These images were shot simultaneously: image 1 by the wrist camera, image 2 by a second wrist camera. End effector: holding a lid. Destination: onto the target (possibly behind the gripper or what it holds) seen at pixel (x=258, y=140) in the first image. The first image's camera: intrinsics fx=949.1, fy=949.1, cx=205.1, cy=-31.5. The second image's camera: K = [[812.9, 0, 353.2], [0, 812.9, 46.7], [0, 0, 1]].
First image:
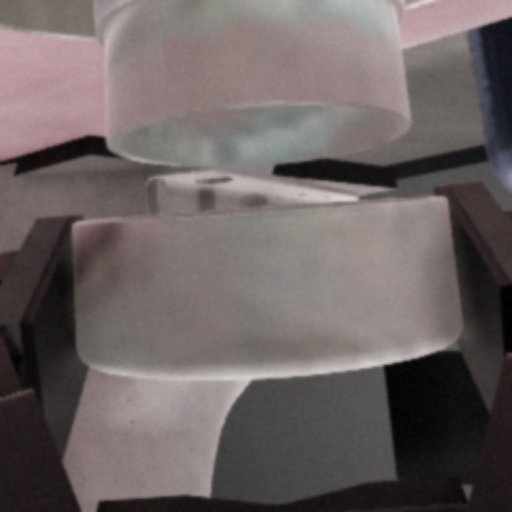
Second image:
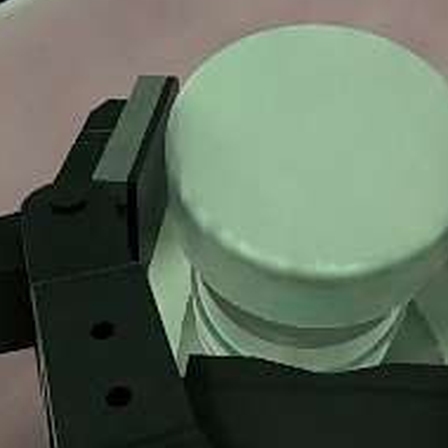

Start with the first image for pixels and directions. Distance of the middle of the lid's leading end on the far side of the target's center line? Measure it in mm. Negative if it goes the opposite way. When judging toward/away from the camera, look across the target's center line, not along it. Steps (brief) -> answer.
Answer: The first image: leading end at (258, 209), target at (258, 140)
The second image: leading end at (316, 191), target at (308, 231)
Let g be the gap along the axis, d the offset away from the first image's camera, and s the offset to the right in the first image
s ≈ -0.8 mm
In the first image it looks 10.2 mm out along the axis: 0.98 g + 0.19 d = 10.2
In the second image it looks 7.8 mm out along the axis: 0.4 g + 0.91 d - 0.08 s = 7.8
Solving: g = 9.6 mm, d = 4.3 mm
Answer: 4.3
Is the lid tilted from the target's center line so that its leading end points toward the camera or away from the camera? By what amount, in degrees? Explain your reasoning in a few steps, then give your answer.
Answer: If it were straight, the lid would be seen about 83° from end-on
It's seen about 91° from end-on
Its tail end leans 91 - 83 = 8° away from the camera, so its leading end points toward the camera
Answer: 8° toward
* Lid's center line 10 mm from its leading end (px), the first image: (263, 278)
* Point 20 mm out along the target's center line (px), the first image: (269, 279)
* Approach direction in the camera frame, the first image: [-0.06, -0.93, 0.37]
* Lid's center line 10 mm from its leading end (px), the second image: (320, 160)
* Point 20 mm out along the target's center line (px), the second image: (315, 186)
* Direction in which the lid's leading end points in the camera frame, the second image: [-0.11, 0.69, 0.71]
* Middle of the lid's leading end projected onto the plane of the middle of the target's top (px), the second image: (313, 212)
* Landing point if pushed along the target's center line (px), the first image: (253, 145)
